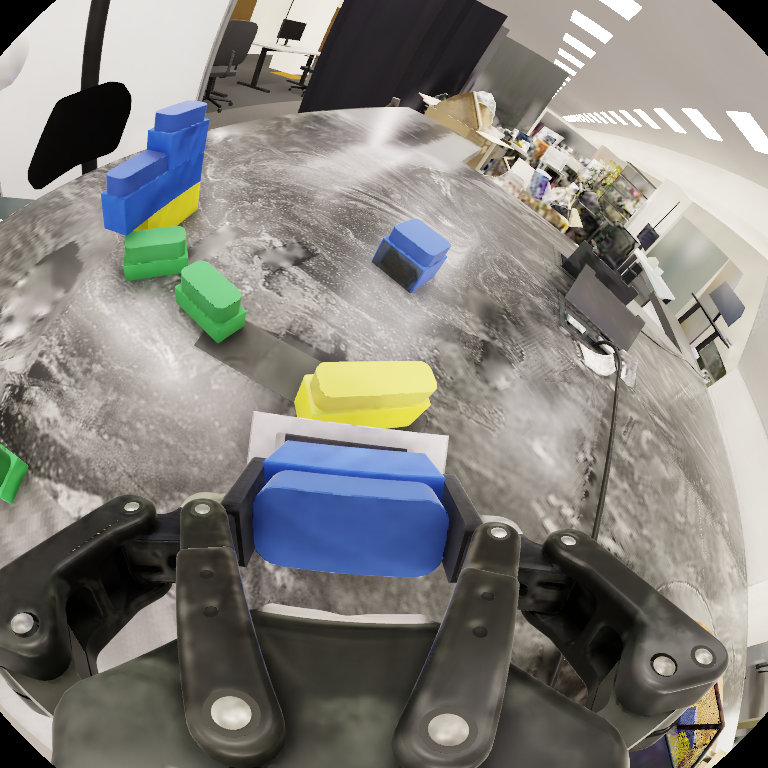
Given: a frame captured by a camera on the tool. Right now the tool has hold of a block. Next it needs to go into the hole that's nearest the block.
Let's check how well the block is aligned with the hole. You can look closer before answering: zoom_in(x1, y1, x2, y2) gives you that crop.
zoom_in(220, 320, 490, 590)
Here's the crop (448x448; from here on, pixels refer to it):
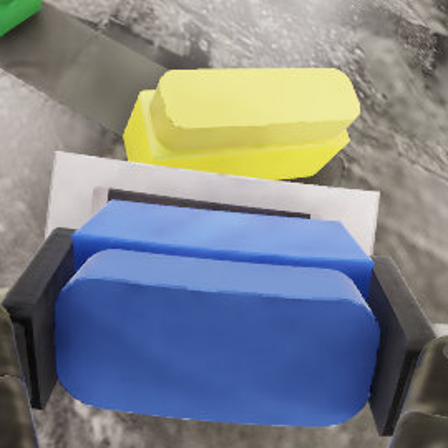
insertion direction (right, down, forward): [-0.07, 0.13, 0.99]
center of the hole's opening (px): (199, 260)
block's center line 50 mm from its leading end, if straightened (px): (216, 307)
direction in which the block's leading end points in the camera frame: [-0.06, -0.03, 1.00]
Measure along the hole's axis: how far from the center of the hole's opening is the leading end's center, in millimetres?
Can't tell exactly from nearly end-on: probably 0 to 12 mm. A look from the side would help.
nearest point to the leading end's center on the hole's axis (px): (198, 263)
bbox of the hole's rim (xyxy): [81, 185, 321, 329]
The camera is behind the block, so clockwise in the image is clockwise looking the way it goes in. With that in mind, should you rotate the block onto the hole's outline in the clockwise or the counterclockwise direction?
Rotate it in the clockwise direction.
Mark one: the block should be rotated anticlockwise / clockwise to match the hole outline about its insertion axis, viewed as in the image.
clockwise
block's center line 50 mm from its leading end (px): (215, 346)
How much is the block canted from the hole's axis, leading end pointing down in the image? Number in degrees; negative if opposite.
-9
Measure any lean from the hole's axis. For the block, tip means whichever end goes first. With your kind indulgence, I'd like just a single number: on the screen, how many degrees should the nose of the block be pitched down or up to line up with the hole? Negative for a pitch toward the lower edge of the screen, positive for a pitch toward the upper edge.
-9°
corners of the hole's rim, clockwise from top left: (93, 185), (321, 214), (307, 329), (81, 300)
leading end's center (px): (221, 267)
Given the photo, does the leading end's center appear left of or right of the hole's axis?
right
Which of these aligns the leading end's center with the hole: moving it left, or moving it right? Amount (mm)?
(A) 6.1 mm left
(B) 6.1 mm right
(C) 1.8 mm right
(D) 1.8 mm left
A
